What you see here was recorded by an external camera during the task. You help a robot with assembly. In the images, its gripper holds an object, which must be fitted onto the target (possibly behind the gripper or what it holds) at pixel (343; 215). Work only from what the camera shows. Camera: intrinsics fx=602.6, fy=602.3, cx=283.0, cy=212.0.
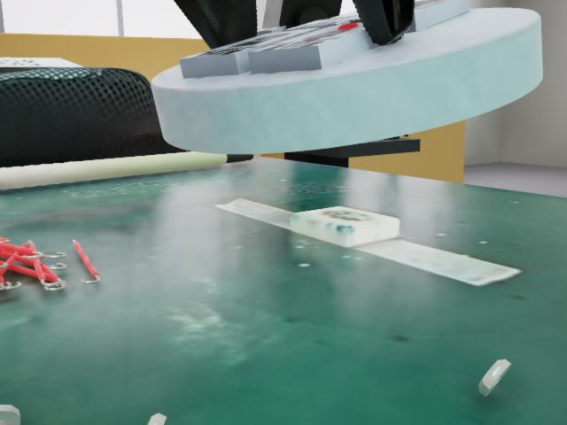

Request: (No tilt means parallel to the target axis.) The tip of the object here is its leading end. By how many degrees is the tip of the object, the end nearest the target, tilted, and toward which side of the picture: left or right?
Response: 8° to the right
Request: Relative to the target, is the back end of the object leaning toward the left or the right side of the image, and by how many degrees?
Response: Toward the left side, 8 degrees
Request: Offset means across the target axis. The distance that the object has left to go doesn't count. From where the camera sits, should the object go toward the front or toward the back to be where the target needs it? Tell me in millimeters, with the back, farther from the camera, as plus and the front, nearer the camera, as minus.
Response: +9.3 mm
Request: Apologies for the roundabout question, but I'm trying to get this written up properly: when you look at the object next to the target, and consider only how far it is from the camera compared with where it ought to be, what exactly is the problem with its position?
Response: It's too close to the camera
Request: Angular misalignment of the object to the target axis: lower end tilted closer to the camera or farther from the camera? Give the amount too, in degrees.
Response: farther, 11°
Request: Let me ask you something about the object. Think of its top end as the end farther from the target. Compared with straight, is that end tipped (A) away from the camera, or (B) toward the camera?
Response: B
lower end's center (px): (341, 95)
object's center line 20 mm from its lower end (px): (331, 24)
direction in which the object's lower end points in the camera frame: [0.17, 0.92, 0.36]
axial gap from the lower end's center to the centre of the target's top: 37.5 mm
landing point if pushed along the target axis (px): (342, 221)
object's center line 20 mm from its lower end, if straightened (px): (341, 23)
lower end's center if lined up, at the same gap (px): (342, 95)
